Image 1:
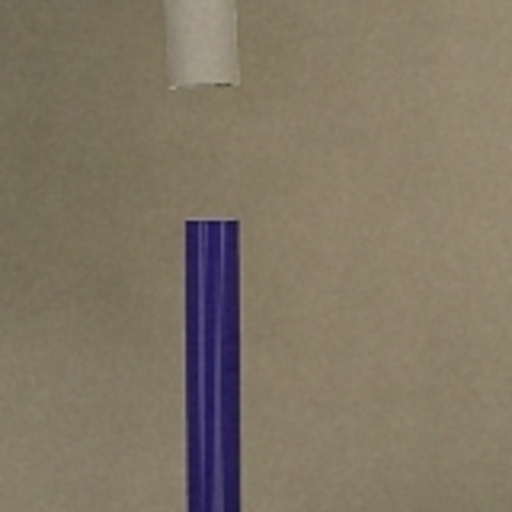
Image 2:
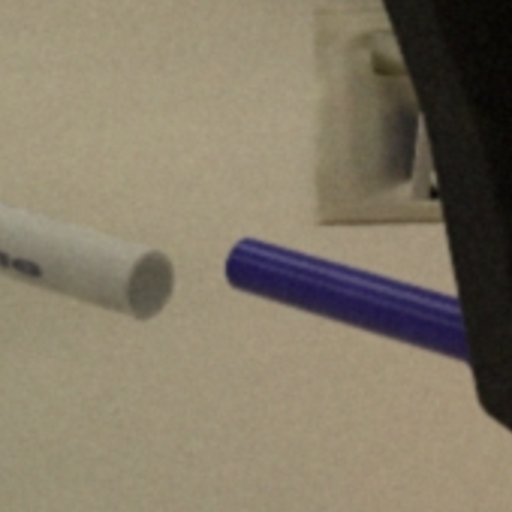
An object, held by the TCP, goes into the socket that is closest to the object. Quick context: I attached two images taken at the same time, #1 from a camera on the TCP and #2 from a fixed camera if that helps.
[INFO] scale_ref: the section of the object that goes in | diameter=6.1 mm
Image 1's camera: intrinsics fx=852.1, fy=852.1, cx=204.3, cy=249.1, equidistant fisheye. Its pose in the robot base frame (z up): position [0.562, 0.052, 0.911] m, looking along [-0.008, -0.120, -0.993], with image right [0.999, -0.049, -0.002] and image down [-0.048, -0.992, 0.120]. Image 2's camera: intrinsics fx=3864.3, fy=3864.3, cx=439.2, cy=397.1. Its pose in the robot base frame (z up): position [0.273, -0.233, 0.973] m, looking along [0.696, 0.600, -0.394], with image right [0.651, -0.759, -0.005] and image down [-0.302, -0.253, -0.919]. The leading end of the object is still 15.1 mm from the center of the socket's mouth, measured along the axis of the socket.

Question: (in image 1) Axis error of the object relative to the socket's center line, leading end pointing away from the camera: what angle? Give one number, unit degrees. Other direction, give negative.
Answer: +1
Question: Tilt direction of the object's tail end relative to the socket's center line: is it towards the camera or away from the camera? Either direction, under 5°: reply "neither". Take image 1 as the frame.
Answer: neither
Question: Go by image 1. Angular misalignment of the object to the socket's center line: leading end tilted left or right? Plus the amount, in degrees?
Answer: right, 2°
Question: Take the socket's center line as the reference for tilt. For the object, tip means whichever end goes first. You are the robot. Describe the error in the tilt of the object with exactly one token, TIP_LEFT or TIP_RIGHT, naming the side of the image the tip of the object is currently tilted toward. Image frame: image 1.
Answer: TIP_RIGHT
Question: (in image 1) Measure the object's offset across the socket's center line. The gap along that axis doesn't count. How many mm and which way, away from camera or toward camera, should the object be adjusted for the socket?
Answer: 6.2 mm away from the camera.
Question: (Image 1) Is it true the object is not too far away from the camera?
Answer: Yes
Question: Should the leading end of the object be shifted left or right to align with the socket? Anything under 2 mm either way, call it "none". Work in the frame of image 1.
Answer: none
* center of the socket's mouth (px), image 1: (203, 86)
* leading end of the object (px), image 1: (211, 219)
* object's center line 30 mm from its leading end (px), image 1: (213, 480)
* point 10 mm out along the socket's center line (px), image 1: (208, 171)
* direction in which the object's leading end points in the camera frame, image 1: [-0.01, -1.00, -0.09]
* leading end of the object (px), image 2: (244, 264)
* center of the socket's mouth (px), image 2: (148, 285)
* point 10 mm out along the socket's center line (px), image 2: (212, 306)
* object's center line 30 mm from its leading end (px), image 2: (443, 324)
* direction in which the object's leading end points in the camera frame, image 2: [-0.73, -0.23, 0.64]
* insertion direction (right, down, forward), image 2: [-0.76, -0.24, 0.60]
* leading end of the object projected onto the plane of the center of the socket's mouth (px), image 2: (147, 234)
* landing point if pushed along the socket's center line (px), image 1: (205, 81)
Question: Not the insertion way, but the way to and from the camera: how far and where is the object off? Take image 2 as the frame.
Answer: 2.8 mm too close to the camera
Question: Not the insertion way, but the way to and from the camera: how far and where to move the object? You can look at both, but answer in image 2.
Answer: 2.8 mm farther from the camera
